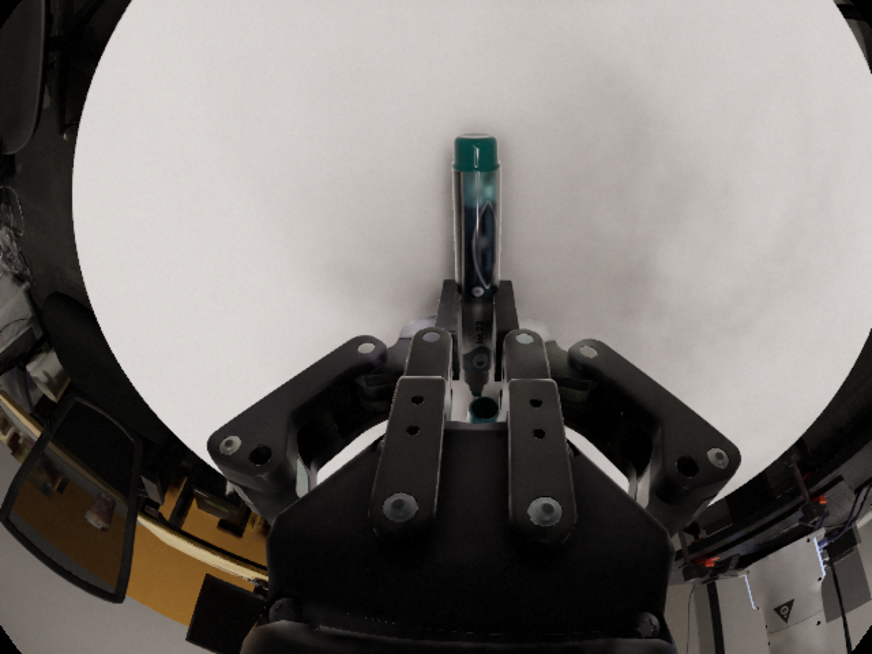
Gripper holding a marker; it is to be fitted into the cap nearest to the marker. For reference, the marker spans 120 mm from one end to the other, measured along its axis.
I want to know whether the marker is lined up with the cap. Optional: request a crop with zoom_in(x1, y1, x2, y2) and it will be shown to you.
zoom_in(400, 320, 540, 460)
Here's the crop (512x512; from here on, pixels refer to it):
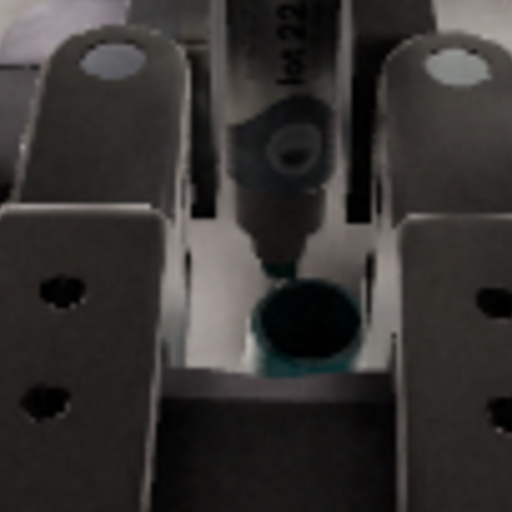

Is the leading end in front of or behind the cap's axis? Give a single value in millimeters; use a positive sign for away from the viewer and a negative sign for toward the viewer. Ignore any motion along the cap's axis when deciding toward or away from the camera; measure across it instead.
1.8

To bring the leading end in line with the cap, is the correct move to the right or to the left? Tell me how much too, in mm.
Right, 3.9 mm

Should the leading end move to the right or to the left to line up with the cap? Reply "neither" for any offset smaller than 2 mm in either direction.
Right

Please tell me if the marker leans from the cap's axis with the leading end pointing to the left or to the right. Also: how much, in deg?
Right, 1 deg

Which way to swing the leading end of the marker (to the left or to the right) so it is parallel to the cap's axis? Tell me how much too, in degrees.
Left, 1 deg

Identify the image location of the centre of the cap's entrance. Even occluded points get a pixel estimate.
[310, 320]

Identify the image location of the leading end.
[284, 273]

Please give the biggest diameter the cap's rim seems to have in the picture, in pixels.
99 px

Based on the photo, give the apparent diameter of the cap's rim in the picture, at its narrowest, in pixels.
76 px

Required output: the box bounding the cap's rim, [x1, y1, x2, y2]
[260, 283, 359, 359]

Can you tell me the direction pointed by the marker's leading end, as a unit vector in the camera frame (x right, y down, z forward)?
[0.06, 0.77, 0.63]

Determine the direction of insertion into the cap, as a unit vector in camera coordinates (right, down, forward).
[0.05, 0.78, 0.62]

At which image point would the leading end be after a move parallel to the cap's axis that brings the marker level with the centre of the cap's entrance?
[282, 309]
